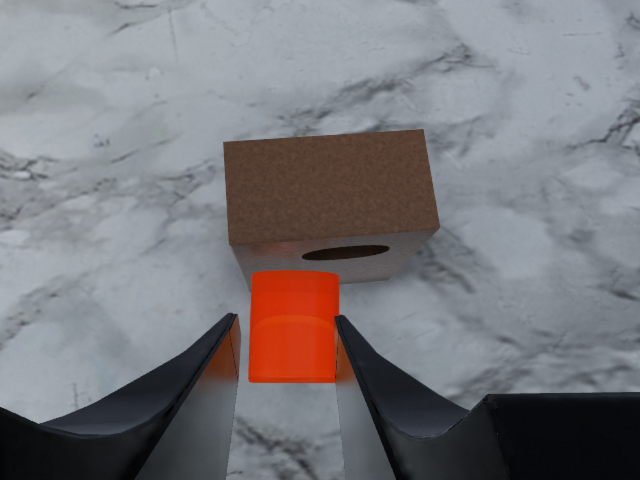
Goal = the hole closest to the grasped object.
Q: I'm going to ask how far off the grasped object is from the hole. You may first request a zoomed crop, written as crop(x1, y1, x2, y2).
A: crop(80, 140, 400, 460)
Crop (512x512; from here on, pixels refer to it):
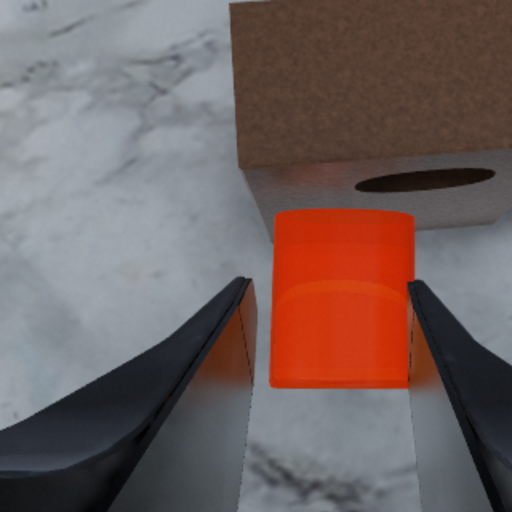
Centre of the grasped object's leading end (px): [345, 216]
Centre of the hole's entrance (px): [425, 180]
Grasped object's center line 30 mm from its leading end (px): [342, 383]
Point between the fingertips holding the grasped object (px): [343, 273]
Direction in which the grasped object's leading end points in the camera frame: [0.01, -0.96, 0.27]
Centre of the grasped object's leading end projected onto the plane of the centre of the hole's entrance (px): [342, 182]
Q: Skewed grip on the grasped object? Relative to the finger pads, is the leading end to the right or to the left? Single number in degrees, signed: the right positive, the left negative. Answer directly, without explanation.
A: 0
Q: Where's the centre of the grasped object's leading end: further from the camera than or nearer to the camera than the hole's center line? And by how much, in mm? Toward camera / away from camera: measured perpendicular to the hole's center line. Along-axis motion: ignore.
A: Nearer, 6 mm
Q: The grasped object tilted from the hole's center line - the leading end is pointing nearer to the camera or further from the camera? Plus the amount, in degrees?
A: Further, 1°
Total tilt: 6°
